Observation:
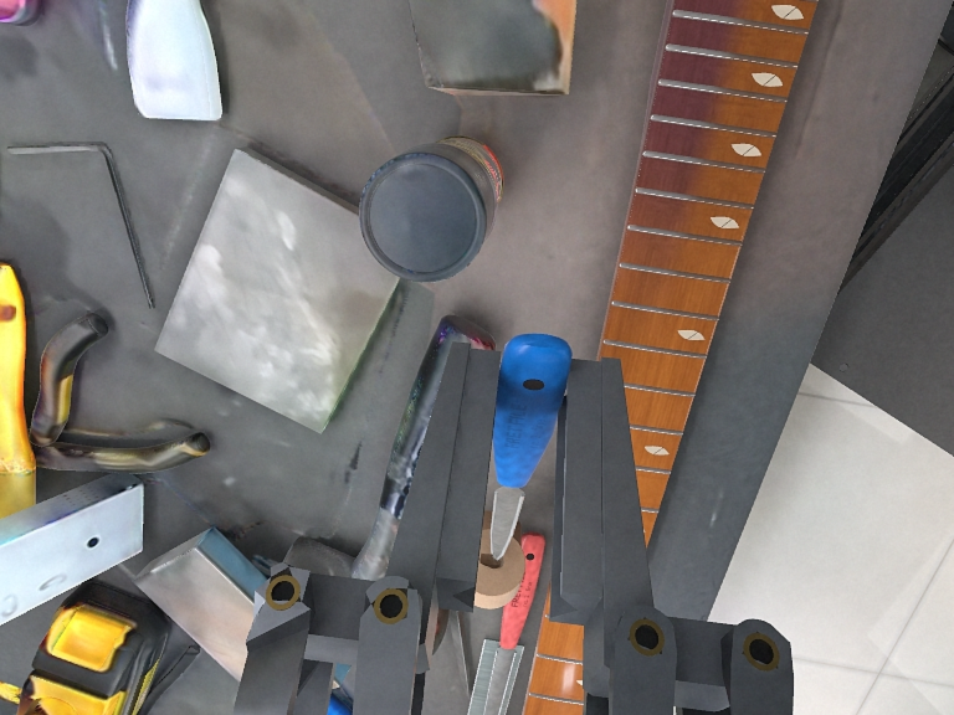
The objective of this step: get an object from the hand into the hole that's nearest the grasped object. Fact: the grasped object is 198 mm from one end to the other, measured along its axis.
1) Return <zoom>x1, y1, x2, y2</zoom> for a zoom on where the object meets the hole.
<zoom>430, 500, 560, 630</zoom>
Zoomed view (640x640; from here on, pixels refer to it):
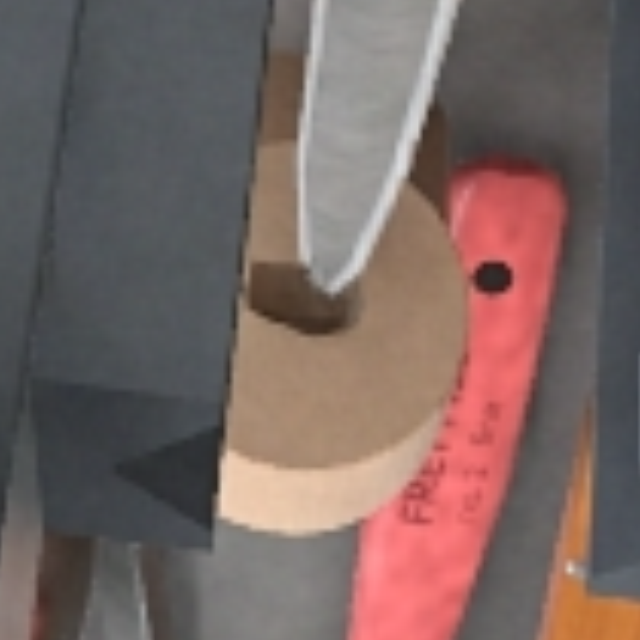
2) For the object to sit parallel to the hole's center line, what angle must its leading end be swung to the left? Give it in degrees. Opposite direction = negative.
0
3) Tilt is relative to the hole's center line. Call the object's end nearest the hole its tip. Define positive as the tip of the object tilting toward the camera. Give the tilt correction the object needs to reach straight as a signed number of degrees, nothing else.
5
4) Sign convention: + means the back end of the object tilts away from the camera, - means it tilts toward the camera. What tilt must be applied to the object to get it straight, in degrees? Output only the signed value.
+5
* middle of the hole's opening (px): [304, 300]
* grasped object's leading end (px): [328, 288]
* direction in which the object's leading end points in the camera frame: [-0.02, 0.52, 0.85]
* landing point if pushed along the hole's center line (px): [324, 304]
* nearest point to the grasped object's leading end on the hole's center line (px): [307, 285]
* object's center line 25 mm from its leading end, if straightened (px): [345, 201]
